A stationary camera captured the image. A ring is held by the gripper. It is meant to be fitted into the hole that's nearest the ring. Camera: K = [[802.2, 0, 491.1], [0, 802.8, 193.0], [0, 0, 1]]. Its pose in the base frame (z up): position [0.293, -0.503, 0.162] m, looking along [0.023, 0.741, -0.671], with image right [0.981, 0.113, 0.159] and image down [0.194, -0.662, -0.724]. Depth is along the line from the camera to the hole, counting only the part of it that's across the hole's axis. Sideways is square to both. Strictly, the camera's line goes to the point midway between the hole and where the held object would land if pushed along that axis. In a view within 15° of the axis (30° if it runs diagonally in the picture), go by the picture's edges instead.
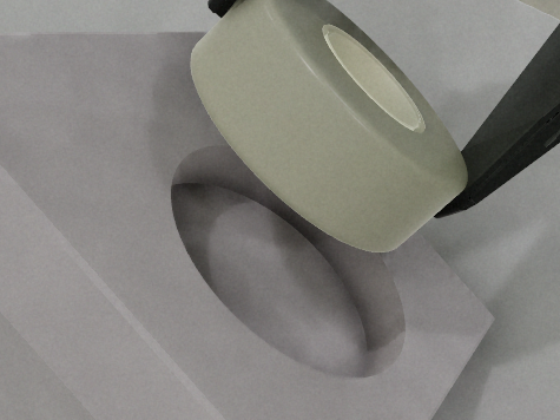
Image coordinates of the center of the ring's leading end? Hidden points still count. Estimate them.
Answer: [301, 148]
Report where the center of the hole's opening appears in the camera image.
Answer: [299, 254]
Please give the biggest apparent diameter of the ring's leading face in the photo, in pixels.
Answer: 284 px
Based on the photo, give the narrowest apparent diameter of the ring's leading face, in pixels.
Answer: 95 px
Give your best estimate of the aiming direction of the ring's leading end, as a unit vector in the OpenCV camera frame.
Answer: [-0.74, 0.64, 0.20]
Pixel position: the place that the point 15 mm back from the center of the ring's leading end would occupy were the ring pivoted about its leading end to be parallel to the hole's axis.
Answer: [359, 89]
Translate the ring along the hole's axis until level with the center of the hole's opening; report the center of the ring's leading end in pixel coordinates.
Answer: [250, 199]
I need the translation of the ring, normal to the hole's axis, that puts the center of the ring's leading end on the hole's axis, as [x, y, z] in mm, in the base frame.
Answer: [10.4, -5.5, -5.7]
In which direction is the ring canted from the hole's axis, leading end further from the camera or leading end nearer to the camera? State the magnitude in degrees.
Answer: nearer, 5°
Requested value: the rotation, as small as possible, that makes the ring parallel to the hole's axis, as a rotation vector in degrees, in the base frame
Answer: [4, -3, -2]
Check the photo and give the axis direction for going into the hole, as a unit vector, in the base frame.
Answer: [-0.57, -0.28, -0.77]
